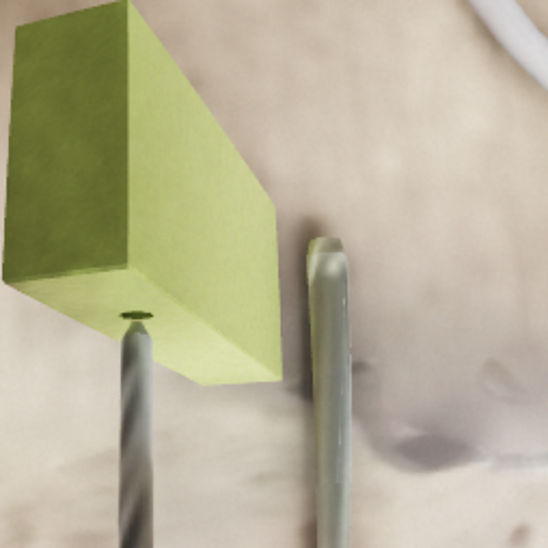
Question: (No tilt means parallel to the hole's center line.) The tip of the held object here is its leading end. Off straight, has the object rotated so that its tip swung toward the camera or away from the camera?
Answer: Away from the camera

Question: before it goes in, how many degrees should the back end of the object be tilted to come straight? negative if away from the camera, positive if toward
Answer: -15°

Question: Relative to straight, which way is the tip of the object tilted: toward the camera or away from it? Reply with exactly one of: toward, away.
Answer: away
